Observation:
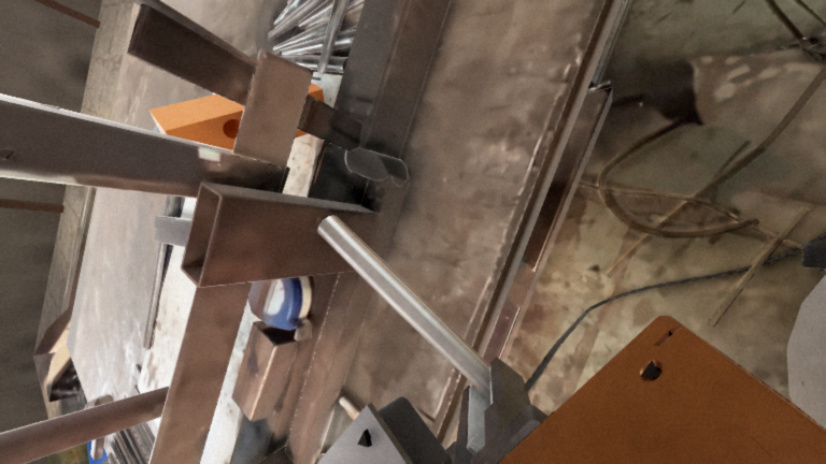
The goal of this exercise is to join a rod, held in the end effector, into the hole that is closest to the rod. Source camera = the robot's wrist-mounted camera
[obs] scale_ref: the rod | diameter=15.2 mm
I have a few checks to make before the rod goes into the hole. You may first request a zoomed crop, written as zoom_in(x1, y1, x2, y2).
zoom_in(160, 30, 410, 280)
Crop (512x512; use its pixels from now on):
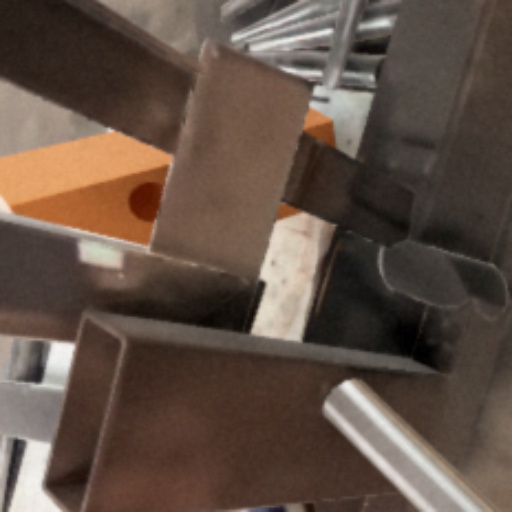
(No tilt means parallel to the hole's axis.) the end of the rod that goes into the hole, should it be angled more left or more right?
right
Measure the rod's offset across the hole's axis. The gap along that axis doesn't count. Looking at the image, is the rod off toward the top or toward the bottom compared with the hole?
It's off toward the bottom of the image.
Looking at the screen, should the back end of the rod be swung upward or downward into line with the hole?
upward
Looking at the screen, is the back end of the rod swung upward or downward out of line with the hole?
downward
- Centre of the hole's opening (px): (151, 202)
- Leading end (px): (342, 396)
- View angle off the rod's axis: 59°
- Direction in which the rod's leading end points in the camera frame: [-0.71, -0.62, 0.33]
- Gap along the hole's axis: 140 mm
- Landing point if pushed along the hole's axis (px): (156, 216)
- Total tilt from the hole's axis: 11°
